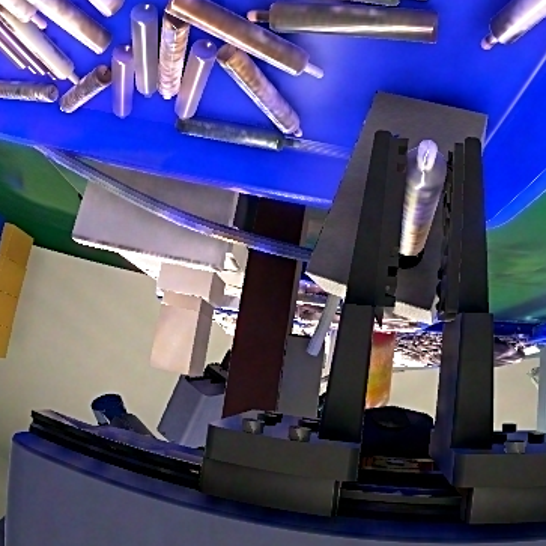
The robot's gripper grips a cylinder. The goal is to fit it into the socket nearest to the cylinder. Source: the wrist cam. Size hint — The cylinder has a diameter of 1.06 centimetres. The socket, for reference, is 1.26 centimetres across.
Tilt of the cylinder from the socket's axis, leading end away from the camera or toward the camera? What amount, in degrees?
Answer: 1° away
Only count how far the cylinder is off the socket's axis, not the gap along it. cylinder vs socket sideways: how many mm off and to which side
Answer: 1.9 mm, right
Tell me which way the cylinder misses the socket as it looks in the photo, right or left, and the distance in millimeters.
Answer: Right, 1.9 millimeters
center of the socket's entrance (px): x=405, y=251
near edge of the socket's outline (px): x=409, y=268
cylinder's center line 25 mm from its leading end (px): x=414, y=213
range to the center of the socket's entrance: 17.7 cm
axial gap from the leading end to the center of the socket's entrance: 14.2 mm
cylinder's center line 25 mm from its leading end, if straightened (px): x=403, y=213
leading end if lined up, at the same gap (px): x=402, y=239
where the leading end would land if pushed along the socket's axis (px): x=411, y=252
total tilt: 7°
